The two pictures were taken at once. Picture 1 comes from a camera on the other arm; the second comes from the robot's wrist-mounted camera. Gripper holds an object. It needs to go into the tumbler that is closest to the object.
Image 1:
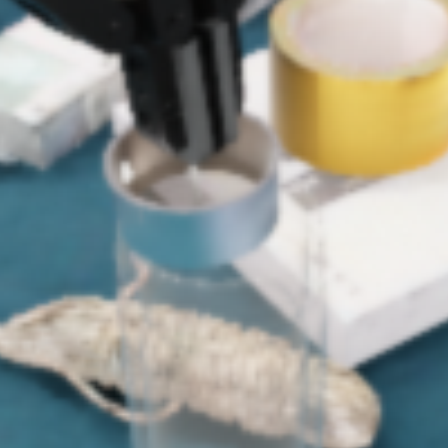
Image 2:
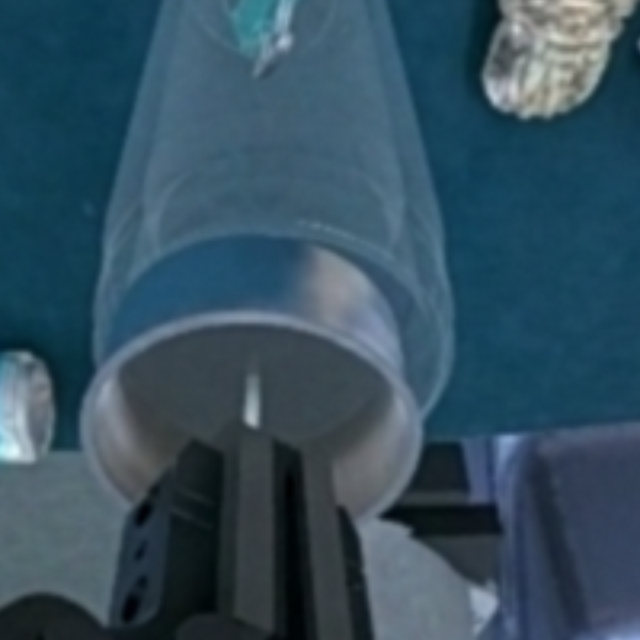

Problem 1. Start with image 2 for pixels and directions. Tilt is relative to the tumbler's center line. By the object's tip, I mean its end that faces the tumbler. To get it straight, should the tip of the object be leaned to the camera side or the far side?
Lean it 3° to the camera side.
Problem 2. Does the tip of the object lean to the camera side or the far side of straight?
It leans to the far side, by 3°.
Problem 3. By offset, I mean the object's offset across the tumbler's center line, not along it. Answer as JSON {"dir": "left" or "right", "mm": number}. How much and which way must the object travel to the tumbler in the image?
{"dir": "right", "mm": 3.2}
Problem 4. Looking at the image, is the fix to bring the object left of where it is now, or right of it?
The fix is to bring it right.
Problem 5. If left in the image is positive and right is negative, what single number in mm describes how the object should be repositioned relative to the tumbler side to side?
-3.2 mm
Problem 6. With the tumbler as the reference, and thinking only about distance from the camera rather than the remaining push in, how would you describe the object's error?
Closer to the camera than the target
